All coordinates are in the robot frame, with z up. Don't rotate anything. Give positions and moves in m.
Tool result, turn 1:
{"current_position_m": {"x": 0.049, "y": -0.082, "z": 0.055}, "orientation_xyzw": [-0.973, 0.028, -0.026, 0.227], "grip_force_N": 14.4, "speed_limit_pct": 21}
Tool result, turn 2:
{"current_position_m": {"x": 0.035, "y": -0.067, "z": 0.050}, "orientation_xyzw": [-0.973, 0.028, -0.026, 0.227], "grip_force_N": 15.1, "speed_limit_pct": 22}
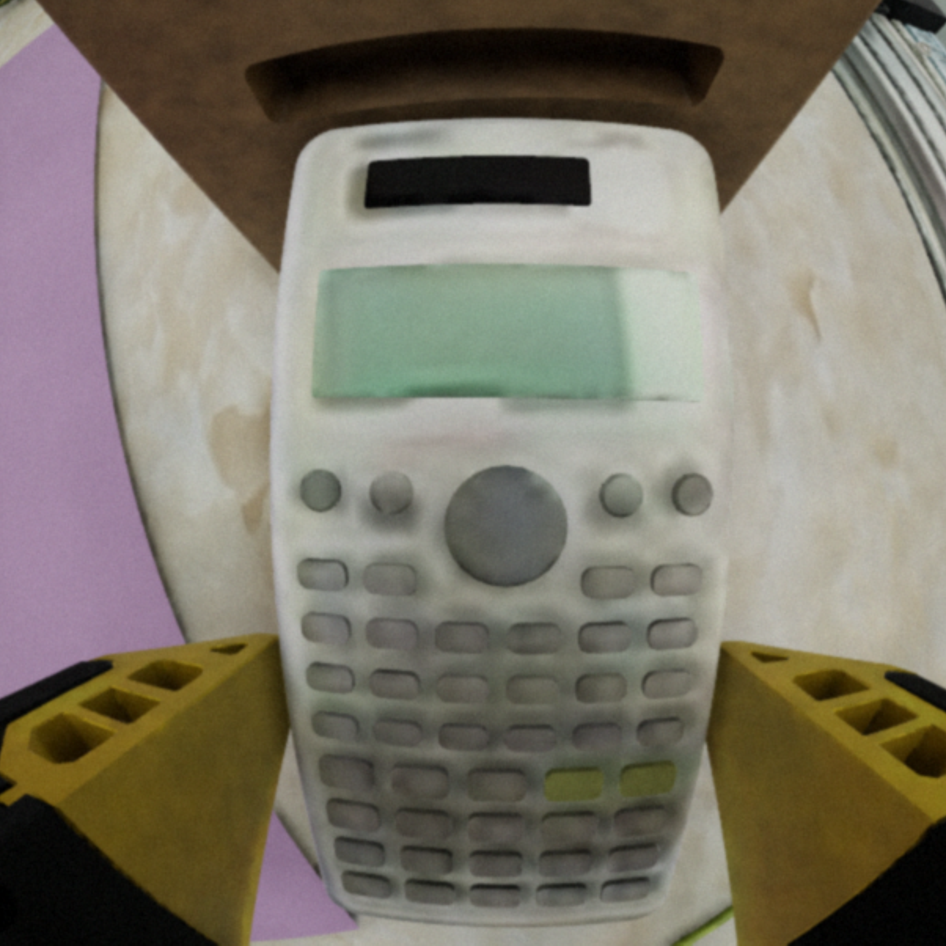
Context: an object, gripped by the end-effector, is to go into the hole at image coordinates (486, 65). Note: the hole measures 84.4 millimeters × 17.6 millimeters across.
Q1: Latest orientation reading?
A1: [-0.973, 0.028, -0.026, 0.227]
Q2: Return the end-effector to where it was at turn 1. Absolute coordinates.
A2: {"x": 0.049, "y": -0.082, "z": 0.055}
